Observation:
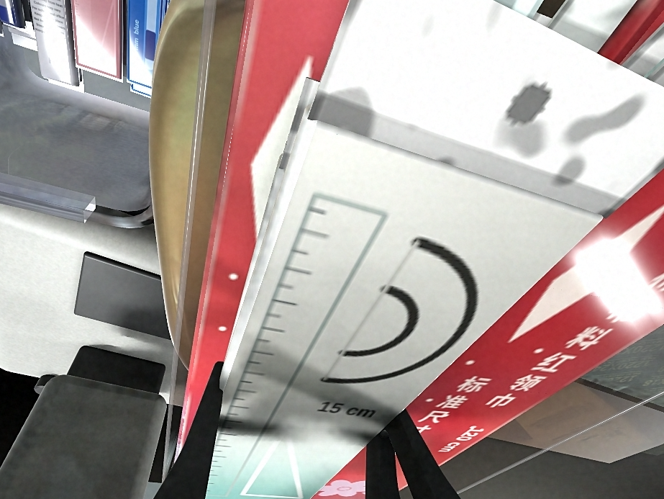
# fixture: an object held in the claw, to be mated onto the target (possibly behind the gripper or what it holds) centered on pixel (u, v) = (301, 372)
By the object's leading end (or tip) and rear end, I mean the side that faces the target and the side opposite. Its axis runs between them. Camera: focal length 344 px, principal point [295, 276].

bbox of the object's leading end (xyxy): [185, 99, 581, 490]
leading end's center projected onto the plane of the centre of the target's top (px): [300, 361]
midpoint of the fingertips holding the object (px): [304, 379]
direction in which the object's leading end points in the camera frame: [-0.04, -0.66, 0.75]
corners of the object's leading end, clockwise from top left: [306, 99], [581, 195], [301, 490], [185, 482]
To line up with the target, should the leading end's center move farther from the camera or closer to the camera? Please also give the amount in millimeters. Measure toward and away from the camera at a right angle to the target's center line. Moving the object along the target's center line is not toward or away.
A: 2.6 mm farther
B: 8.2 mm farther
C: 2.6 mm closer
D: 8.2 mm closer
B
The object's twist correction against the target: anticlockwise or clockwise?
The twist correction is anticlockwise.
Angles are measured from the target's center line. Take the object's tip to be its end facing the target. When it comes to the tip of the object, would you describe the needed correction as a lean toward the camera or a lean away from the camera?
Toward
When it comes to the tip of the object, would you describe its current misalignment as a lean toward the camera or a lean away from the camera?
Away
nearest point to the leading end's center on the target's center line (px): [303, 407]
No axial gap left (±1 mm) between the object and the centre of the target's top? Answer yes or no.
no
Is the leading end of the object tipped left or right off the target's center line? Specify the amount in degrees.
left, 0.7°
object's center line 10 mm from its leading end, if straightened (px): [303, 424]
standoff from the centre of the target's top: 15.5 mm
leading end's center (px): [302, 397]
